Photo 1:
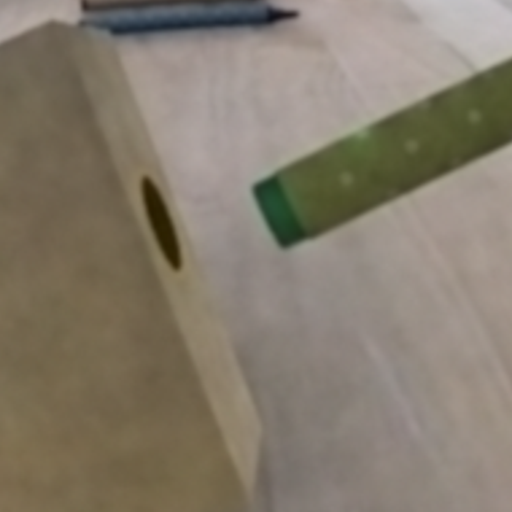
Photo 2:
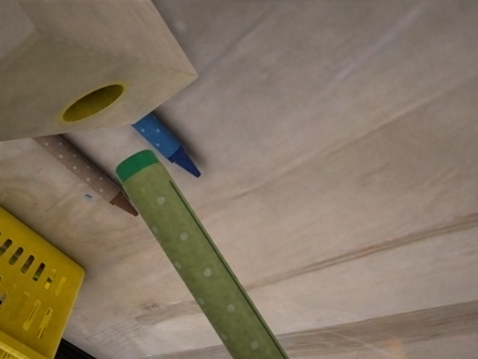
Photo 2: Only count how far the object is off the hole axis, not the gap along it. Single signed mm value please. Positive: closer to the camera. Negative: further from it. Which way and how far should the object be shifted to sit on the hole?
3.4

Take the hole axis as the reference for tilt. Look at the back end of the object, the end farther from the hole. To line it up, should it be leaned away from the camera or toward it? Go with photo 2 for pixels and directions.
Away

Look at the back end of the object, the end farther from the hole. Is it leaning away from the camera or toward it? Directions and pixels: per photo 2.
Toward it

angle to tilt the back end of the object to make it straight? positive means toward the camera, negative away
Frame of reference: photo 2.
-7°
